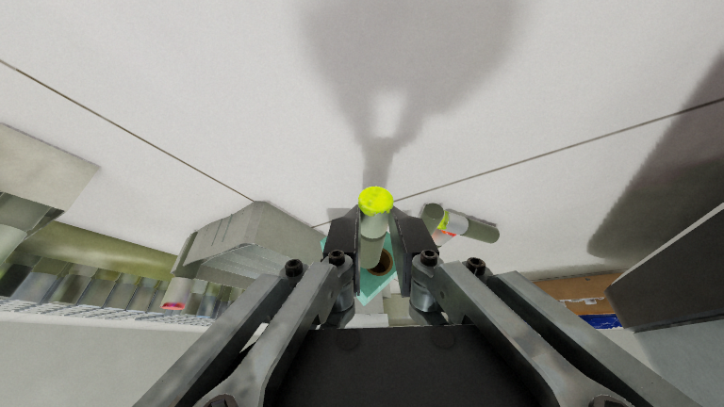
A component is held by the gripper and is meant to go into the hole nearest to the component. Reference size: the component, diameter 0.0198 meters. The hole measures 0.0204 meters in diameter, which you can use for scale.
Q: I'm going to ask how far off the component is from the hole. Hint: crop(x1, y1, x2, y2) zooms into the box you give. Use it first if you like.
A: crop(320, 210, 430, 320)
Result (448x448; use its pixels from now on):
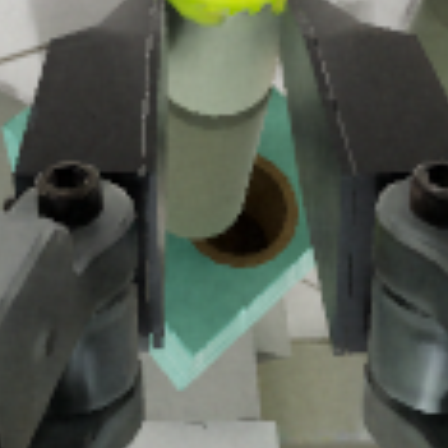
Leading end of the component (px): x=193, y=195
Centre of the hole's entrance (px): x=238, y=206
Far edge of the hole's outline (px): x=249, y=162
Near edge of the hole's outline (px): x=226, y=253
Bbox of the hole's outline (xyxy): [190, 161, 286, 255]
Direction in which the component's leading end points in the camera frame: [-0.04, 0.61, 0.79]
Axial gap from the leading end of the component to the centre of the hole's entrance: 10.2 mm
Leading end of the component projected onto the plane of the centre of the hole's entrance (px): x=190, y=211
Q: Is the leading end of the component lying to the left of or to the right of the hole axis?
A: Left
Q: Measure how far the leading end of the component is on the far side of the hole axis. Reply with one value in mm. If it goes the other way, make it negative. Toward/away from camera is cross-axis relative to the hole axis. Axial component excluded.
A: -4.1
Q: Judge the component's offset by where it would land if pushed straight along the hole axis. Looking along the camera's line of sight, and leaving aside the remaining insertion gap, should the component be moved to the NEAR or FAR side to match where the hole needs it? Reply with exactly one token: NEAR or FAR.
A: FAR
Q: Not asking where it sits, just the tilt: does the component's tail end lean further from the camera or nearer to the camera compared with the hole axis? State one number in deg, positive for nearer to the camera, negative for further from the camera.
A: -4
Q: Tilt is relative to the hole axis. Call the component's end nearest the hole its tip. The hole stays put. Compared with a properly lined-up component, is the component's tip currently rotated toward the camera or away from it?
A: The tip is rotated 4° toward the camera.
